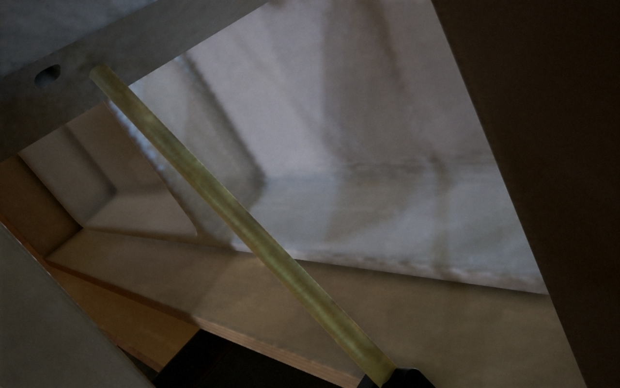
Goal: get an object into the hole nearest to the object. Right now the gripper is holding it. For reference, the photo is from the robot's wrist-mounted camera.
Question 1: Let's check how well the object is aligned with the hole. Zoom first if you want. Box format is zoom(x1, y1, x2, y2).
zoom(0, 0, 190, 190)
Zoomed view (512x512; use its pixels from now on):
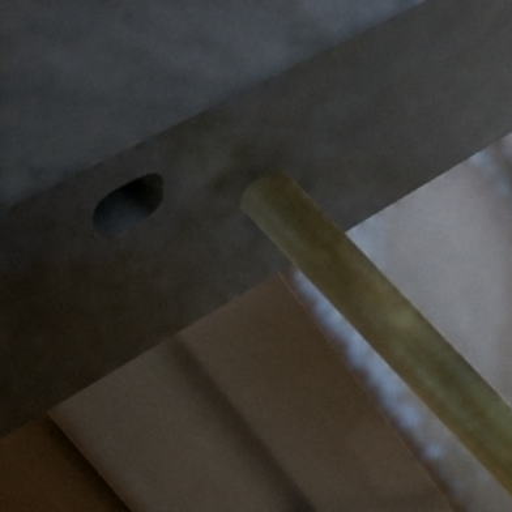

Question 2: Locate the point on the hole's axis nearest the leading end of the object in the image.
(145, 222)

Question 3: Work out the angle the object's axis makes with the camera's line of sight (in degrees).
71°

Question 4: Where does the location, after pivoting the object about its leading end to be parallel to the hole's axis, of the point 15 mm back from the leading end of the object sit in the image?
(398, 327)

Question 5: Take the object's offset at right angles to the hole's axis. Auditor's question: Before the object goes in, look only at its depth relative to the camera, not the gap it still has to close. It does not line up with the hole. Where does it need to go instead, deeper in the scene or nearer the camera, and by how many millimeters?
Nearer the camera, 7.7 mm

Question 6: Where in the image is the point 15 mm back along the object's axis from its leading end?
(398, 332)

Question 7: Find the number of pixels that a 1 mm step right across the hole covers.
14.5

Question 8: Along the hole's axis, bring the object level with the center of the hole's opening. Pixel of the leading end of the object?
(246, 172)

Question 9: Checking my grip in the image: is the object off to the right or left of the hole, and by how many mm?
Right, 7.9 mm

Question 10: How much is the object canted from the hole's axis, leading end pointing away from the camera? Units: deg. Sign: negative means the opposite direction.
-5

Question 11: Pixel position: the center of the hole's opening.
(128, 205)
